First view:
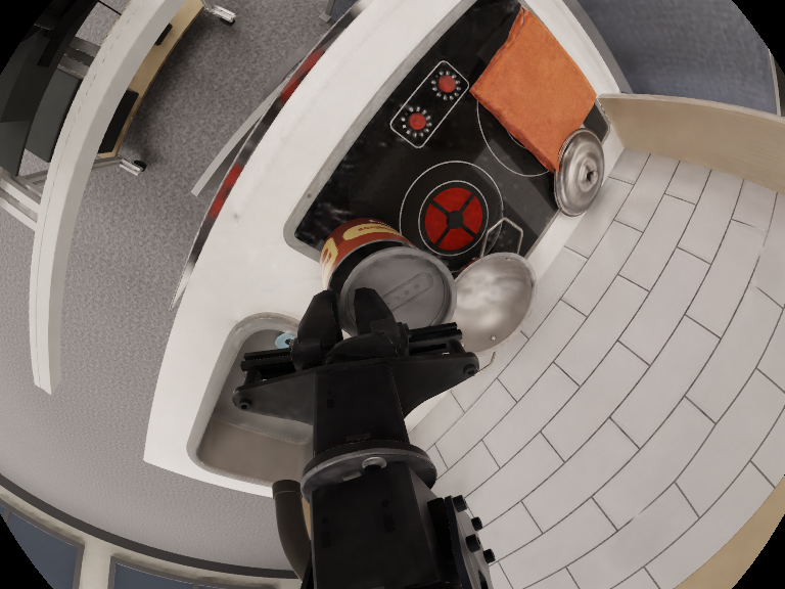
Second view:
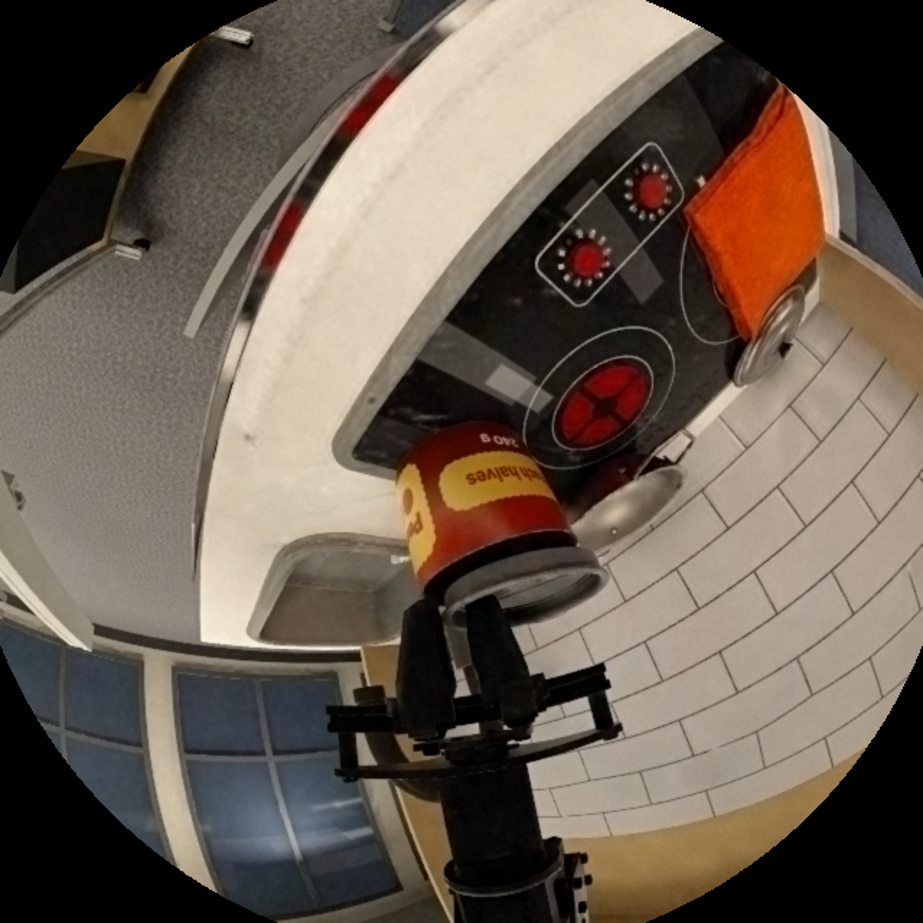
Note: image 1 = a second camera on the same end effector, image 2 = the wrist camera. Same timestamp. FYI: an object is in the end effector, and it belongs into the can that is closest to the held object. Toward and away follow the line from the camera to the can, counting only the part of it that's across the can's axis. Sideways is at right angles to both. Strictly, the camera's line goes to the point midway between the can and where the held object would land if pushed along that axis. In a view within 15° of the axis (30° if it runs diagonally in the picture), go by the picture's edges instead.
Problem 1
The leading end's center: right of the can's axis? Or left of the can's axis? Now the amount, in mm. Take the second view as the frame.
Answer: right, 6 mm
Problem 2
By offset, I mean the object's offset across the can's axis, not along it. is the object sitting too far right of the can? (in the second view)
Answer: yes
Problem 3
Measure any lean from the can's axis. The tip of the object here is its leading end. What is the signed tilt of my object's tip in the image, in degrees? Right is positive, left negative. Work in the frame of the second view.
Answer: 7°
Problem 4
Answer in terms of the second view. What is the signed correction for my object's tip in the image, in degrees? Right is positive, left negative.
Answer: -7°
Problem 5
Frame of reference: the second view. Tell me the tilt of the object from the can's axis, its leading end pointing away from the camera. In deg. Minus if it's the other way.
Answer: 2
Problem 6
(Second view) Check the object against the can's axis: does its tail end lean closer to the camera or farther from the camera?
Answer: closer
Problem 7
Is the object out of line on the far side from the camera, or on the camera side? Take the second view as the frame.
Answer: On the far side from the camera, 3 mm.
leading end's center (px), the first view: (396, 297)
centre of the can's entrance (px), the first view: (382, 293)
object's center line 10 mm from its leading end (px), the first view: (400, 306)
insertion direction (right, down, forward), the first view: [-0.29, -0.45, 0.84]
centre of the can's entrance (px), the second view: (501, 574)
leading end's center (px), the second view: (522, 582)
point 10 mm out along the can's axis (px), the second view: (510, 597)
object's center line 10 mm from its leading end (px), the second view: (528, 606)
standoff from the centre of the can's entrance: 5 mm
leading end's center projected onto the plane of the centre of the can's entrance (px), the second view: (517, 571)
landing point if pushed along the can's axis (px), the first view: (393, 293)
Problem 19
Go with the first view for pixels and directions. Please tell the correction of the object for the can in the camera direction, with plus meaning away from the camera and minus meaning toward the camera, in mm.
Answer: -4 mm
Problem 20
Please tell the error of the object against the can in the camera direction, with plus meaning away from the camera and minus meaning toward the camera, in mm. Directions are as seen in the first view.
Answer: +4 mm
